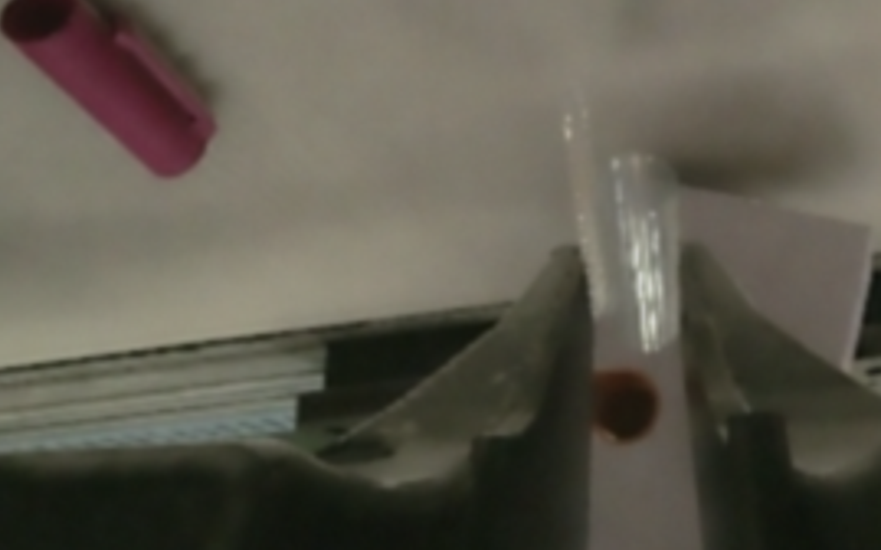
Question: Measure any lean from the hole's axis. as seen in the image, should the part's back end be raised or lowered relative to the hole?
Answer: it should be lowered.

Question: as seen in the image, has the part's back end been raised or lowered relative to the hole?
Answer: it's been raised.

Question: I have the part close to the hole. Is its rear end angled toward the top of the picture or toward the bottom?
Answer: Top

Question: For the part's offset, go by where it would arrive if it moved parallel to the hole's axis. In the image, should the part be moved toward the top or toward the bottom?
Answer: Bottom

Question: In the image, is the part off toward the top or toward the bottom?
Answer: Top

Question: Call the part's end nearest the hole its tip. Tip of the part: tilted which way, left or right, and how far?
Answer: 9° to the left

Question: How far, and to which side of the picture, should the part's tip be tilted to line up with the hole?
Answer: 9° to the right

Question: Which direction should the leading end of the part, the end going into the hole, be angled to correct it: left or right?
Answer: right

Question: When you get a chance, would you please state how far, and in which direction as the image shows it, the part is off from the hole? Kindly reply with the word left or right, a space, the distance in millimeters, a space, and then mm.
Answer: right 11.7 mm

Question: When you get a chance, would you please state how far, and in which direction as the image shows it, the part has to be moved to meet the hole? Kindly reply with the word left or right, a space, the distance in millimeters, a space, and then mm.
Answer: left 11.7 mm
